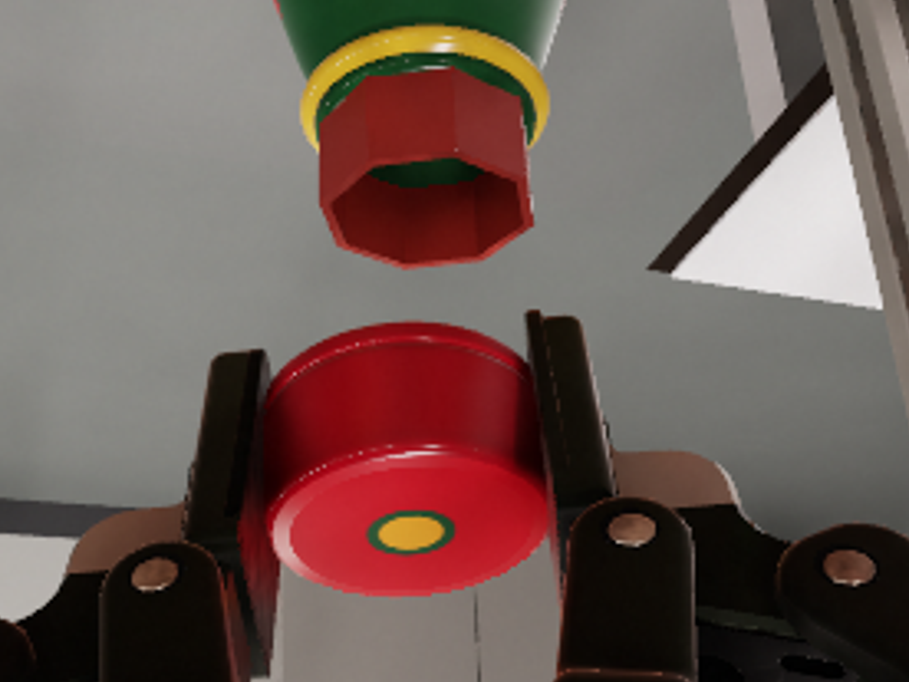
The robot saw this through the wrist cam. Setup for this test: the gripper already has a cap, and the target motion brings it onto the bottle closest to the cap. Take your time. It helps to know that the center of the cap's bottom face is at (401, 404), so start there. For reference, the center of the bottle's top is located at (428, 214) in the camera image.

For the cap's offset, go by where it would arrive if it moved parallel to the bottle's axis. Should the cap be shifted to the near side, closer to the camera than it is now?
Yes

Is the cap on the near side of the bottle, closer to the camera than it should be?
No

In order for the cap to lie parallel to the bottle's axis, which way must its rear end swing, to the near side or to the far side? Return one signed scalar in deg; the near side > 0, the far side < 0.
-11

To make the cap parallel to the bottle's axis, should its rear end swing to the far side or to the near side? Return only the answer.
Far side
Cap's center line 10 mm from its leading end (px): (406, 470)
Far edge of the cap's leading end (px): (406, 479)
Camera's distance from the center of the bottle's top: 17.6 cm
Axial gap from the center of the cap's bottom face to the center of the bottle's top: 28 mm
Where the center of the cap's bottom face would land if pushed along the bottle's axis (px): (397, 222)
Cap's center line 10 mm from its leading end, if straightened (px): (403, 477)
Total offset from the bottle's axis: 5 mm
